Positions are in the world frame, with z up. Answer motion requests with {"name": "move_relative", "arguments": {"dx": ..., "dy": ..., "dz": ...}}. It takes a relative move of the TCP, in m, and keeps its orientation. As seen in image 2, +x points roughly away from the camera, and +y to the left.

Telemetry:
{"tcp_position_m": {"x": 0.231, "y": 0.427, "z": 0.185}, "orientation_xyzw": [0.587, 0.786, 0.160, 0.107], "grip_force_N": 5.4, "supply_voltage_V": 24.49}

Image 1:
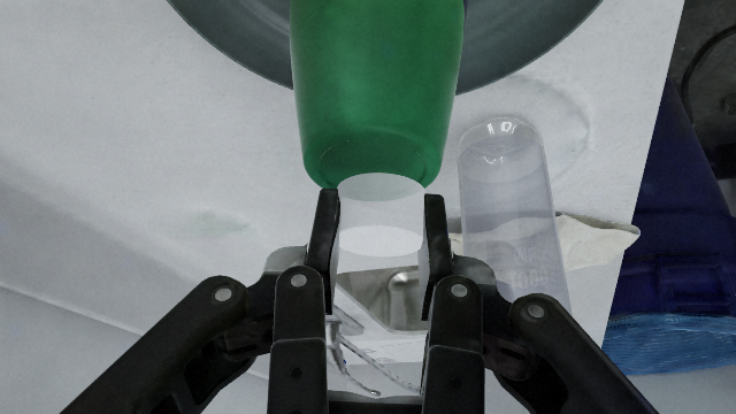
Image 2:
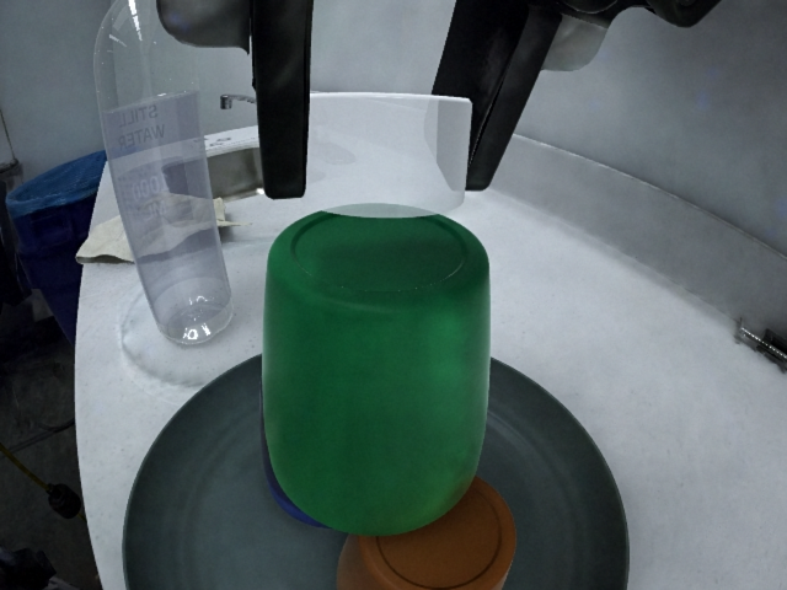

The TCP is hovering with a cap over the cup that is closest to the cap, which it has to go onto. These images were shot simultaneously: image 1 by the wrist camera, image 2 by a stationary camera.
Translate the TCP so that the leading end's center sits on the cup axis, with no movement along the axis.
{"name": "move_relative", "arguments": {"dx": 0.013, "dy": 0.001, "dz": 0.000}}

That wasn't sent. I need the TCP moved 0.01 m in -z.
{"name": "move_relative", "arguments": {"dx": 0.000, "dy": 0.000, "dz": -0.010}}
